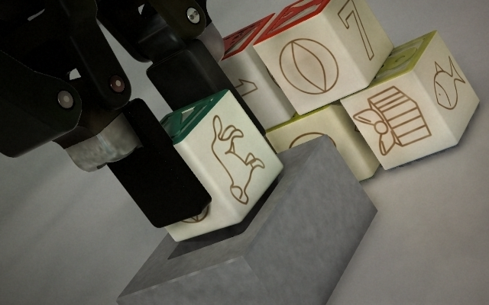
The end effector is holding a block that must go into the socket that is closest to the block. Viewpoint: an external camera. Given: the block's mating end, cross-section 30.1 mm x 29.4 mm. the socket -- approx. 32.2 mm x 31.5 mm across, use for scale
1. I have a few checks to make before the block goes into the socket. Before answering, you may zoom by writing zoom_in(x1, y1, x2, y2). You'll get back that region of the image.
zoom_in(100, 60, 320, 280)
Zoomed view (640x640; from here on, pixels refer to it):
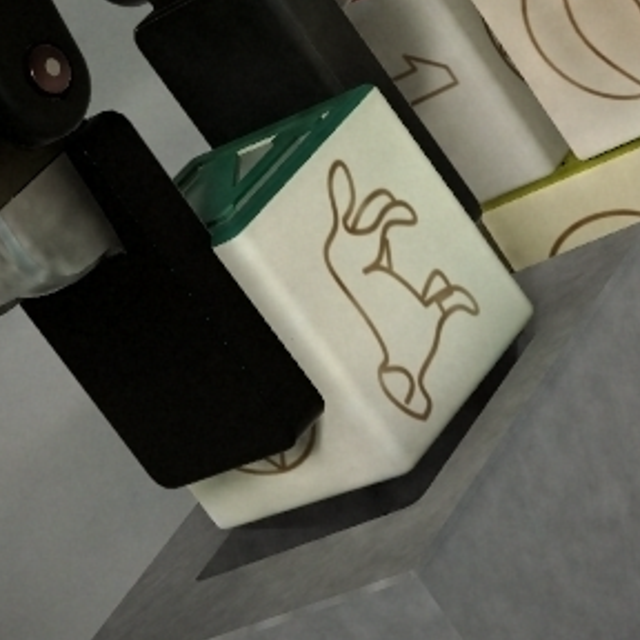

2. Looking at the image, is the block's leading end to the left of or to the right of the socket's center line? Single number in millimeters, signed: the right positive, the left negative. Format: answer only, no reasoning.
+3.2

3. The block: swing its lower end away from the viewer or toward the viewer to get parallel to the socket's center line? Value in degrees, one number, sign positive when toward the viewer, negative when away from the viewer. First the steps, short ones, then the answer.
If it were straight, the block would be seen about 73° from end-on
It's seen about 73° from end-on
Its tail end leans 73 - 73 = 0°
Final answer: 0

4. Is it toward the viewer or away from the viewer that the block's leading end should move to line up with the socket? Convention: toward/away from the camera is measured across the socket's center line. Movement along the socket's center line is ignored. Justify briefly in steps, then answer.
Lower end at (380, 422), socket at (366, 455)
Gap along the axis ≈ 0.3 mm
Pushed straight in, it lands at (381, 425)
Its miss has a component of 16.0 px away from the viewer
Scale that way ≈ 2.84 px/mm
Offset = 16.0 / 2.84 = 5.6 mm
Final answer: Toward

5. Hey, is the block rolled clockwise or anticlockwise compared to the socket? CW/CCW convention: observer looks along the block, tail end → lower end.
Clockwise
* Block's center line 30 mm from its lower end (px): (218, 197)
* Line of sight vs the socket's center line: 73°
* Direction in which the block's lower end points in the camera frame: [0.55, 0.79, 0.27]
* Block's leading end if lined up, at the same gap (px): (364, 453)
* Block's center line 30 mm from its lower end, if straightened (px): (219, 196)
